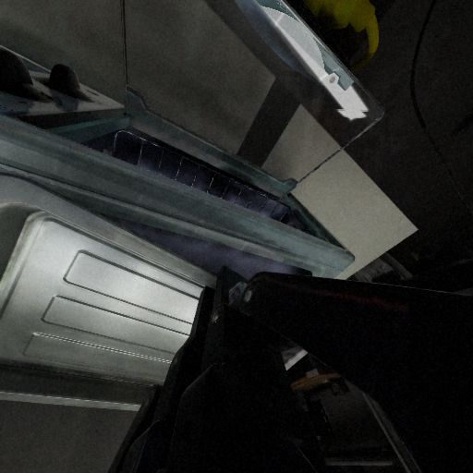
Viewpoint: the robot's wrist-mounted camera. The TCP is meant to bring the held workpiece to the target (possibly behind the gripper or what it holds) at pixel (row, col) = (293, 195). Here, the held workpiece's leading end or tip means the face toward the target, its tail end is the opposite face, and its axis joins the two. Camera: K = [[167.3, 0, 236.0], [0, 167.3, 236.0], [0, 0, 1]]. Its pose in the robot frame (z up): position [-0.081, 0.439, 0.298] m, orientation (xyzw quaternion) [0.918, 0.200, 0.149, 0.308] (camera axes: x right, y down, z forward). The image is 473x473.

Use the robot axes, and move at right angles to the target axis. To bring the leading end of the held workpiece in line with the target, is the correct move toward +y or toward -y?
+y
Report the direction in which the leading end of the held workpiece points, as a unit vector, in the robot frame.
[0.07, -0.23, -0.97]
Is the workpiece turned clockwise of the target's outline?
Yes.
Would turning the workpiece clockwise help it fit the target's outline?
No.
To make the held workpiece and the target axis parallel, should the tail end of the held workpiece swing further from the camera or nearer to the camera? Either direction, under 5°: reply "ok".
further
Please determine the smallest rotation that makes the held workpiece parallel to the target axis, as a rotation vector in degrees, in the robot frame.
[13, 4, 0]
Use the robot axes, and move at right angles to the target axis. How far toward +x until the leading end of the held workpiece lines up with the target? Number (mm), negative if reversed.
16.7
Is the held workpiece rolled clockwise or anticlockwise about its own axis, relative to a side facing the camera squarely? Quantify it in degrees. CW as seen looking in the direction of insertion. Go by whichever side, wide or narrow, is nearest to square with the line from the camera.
clockwise, 24°
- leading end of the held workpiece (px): x=170, y=338
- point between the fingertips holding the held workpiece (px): x=225, y=287
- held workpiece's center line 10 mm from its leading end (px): x=167, y=352
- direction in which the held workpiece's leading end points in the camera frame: [-0.19, -0.42, 0.89]
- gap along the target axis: 38.8 mm
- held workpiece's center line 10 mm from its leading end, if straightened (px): x=168, y=353
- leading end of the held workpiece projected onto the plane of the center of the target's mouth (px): x=176, y=294
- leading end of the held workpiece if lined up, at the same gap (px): x=193, y=336
